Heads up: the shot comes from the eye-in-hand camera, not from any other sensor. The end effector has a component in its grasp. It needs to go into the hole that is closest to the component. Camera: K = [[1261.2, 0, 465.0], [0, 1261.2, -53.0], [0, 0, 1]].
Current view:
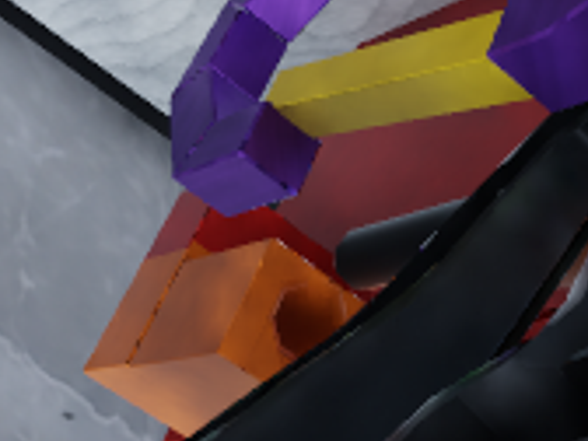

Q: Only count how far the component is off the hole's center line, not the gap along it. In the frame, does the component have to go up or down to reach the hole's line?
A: It has to go down in the frame.
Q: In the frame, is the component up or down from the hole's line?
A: It's up from the line in the frame.
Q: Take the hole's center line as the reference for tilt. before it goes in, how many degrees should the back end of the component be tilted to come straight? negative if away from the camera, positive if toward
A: -6°
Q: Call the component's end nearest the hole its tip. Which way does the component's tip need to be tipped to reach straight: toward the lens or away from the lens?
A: Toward the lens, by 6°.
